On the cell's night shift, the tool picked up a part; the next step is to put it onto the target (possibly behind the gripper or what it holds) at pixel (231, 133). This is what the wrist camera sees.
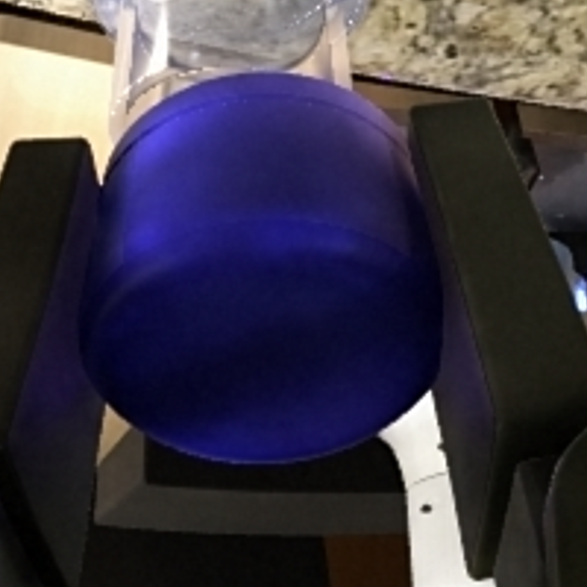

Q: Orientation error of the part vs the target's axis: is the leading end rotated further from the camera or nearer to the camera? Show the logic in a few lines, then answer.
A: If it were straight, the part would be seen about 61° from end-on
It's seen about 39° from end-on
Its tail end leans 61 - 39 = 22° nearer to the camera, so its leading end points further from the camera
So: Further
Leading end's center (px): (261,206)
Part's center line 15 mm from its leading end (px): (265,315)
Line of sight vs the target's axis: 56 deg
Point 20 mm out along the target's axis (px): (231,314)
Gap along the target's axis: 8.5 mm
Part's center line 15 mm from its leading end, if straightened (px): (263,350)
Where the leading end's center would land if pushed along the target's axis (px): (260,134)
